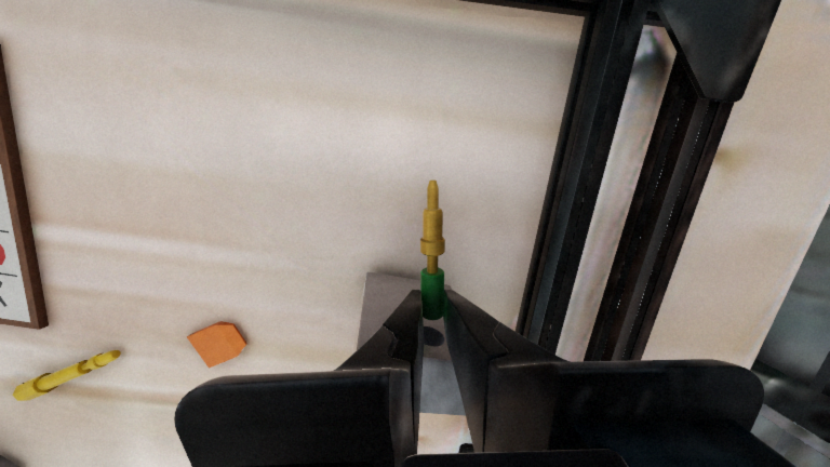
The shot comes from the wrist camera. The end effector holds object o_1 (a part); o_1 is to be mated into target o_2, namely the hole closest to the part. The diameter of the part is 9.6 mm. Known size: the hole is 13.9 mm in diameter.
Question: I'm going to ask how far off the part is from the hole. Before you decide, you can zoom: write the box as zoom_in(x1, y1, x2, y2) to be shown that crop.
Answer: zoom_in(340, 220, 520, 400)
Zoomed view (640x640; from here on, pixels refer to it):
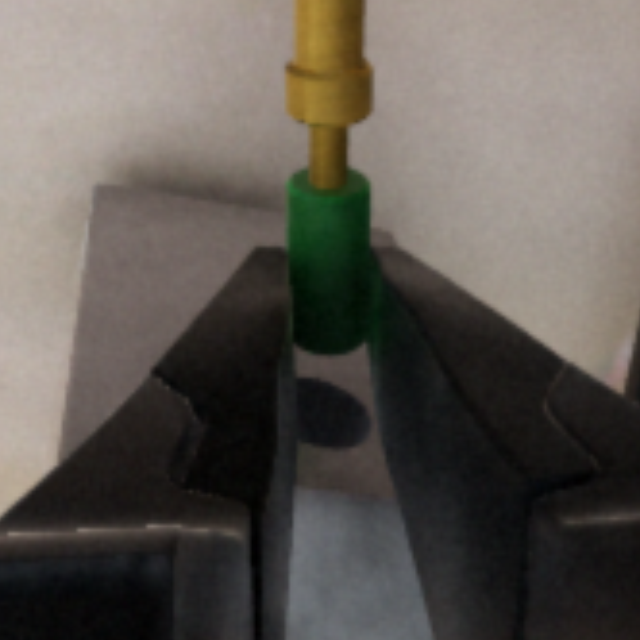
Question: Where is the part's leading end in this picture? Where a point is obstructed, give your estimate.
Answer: (327, 334)
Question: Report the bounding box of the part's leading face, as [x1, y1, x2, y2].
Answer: [287, 311, 368, 358]
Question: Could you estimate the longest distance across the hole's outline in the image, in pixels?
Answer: 114 px
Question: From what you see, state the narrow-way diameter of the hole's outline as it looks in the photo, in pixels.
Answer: 65 px
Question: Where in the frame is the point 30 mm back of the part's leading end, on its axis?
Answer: (328, 96)
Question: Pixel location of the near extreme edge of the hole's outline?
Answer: (308, 444)
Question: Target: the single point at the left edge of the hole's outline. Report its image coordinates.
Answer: (264, 392)
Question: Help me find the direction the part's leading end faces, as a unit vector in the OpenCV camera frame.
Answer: [0.02, 0.96, 0.28]
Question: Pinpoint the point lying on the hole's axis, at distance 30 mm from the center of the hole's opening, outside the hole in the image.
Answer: (379, 190)
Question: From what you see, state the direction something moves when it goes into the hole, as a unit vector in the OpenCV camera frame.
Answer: [-0.23, 0.95, 0.22]
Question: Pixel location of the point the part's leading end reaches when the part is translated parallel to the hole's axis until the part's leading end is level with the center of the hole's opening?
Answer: (304, 419)
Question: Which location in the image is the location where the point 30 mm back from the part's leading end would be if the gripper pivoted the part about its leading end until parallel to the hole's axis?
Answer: (393, 98)
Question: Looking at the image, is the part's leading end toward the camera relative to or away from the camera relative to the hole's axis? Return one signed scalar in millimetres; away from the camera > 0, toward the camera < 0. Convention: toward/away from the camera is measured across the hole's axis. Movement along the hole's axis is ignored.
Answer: -2.5
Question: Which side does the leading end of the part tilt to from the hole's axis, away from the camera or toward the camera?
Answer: Away
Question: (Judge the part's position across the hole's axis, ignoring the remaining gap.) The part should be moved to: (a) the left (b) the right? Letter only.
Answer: b
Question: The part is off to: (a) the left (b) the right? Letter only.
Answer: a
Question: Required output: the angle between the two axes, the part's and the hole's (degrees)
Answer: 14 deg
